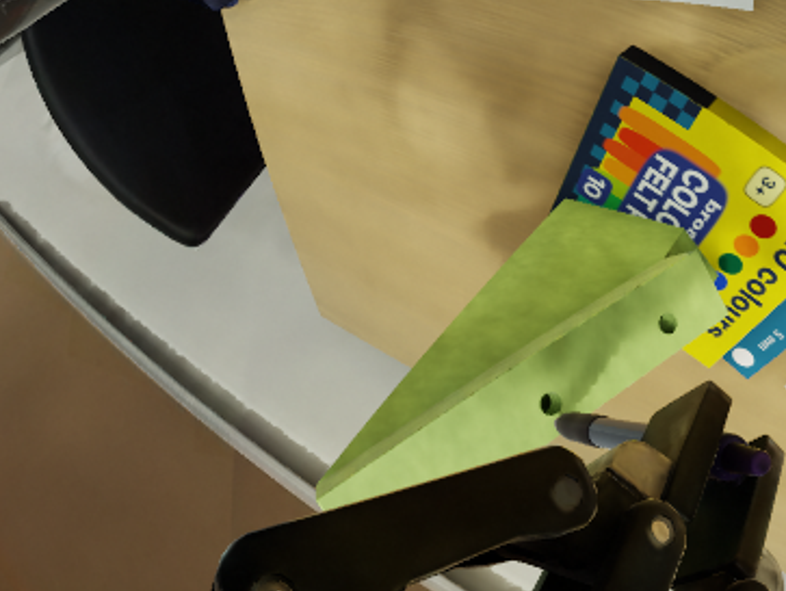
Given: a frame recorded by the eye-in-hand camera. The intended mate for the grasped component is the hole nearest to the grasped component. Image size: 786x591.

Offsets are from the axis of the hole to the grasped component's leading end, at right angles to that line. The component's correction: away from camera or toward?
Toward the camera.

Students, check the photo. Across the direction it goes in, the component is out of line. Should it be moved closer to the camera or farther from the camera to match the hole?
Closer

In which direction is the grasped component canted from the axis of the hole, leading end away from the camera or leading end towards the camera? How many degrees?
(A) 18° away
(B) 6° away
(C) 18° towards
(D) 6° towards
B

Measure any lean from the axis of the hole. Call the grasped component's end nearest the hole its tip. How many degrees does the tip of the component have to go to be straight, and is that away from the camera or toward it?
6°, toward the camera

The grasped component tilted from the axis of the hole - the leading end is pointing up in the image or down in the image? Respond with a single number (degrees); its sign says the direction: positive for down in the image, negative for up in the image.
1

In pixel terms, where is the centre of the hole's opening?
(551, 403)

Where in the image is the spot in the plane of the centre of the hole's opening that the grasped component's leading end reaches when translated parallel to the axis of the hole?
(556, 422)
